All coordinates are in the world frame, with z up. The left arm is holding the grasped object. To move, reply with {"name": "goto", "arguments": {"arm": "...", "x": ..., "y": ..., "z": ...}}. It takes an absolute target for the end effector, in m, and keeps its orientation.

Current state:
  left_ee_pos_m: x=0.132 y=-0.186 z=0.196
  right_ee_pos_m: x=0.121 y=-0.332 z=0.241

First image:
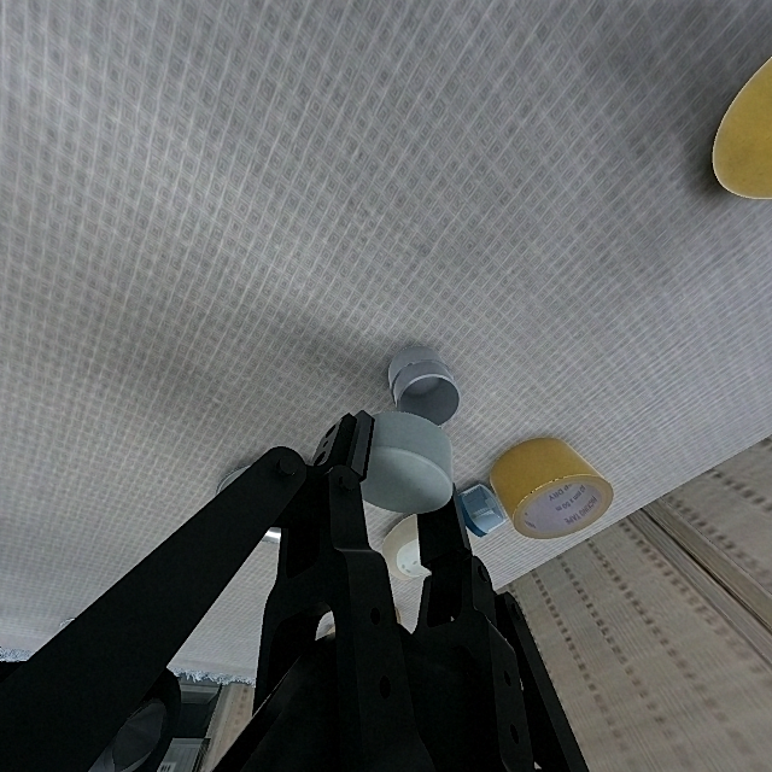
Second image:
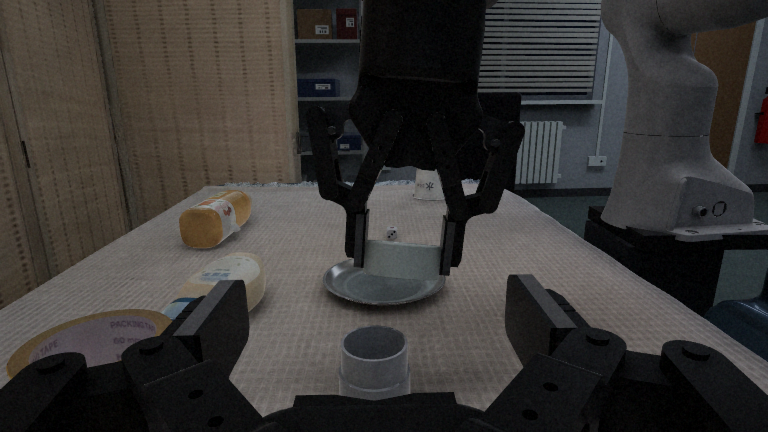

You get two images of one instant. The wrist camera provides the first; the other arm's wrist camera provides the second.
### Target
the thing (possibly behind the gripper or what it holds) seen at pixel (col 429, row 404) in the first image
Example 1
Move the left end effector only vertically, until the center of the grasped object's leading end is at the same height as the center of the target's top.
{"name": "goto", "arguments": {"arm": "left", "x": 0.132, "y": -0.186, "z": 0.154}}
